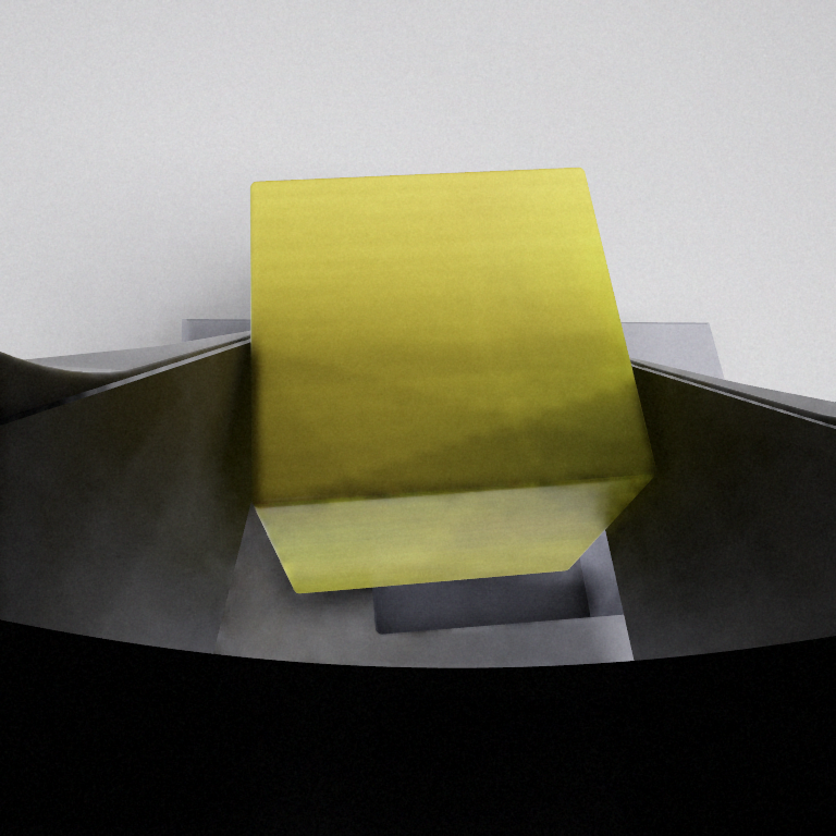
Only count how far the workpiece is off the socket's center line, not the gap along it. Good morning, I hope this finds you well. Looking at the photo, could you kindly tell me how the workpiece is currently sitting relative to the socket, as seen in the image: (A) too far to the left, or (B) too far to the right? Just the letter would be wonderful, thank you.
A
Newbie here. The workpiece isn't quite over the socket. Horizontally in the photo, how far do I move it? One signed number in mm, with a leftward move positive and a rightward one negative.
-17.7 mm
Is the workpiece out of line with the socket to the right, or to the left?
left
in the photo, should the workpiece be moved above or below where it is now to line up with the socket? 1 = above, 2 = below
2
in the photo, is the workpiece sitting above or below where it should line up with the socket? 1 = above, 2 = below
1
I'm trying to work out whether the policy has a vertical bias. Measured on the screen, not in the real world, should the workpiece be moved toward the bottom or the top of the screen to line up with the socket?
Bottom
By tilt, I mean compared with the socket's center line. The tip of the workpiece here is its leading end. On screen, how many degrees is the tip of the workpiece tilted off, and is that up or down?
2°, down
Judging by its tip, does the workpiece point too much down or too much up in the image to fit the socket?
down
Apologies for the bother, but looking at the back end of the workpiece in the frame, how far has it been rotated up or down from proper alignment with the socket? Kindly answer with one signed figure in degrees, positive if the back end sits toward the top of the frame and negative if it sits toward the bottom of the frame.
+2°
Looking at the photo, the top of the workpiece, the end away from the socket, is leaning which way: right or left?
left
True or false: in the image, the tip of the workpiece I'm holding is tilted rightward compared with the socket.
True
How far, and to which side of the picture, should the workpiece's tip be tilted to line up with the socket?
8° to the left
